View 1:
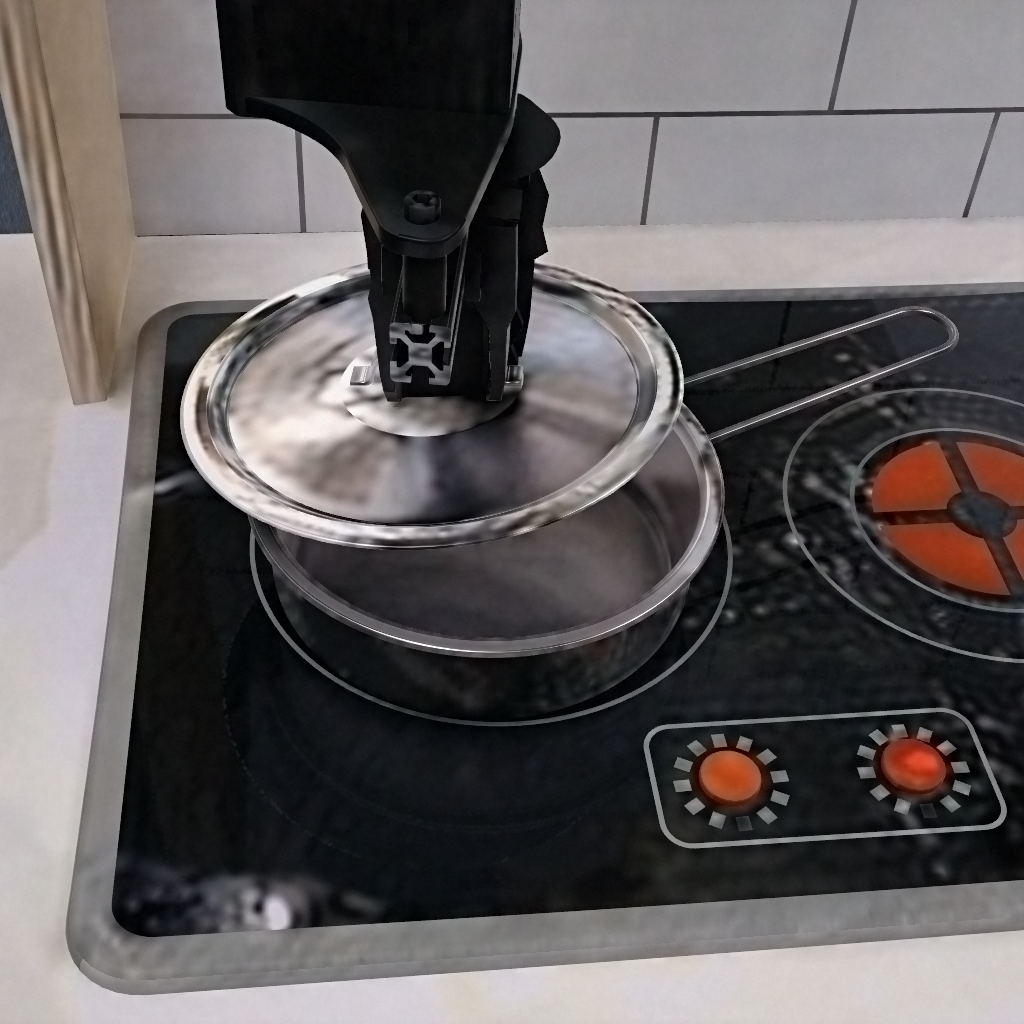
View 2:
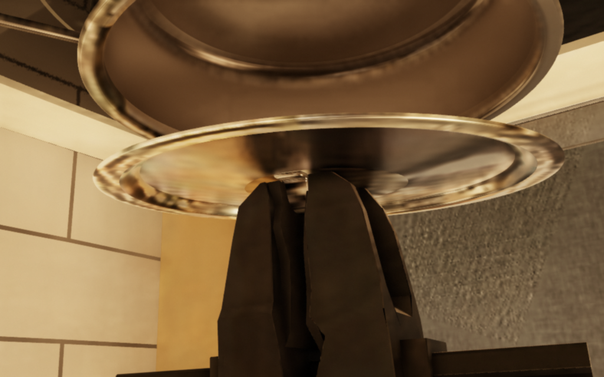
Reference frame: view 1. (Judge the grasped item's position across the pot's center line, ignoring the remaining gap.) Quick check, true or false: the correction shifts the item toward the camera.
True
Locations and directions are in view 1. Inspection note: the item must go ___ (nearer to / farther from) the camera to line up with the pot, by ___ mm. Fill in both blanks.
Nearer to, 5.3 mm
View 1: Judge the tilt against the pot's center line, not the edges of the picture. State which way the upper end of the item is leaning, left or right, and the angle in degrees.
Left, 5 degrees
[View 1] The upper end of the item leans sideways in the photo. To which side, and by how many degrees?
Left, 5°
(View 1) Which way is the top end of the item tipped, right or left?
It's tipped left.
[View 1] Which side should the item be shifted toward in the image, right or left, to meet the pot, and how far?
Right, 11.2 mm
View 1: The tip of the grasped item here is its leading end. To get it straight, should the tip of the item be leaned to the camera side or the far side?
Lean it 4° to the far side.
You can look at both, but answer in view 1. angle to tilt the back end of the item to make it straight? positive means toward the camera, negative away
+4°
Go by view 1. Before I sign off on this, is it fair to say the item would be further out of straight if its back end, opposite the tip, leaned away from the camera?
Yes
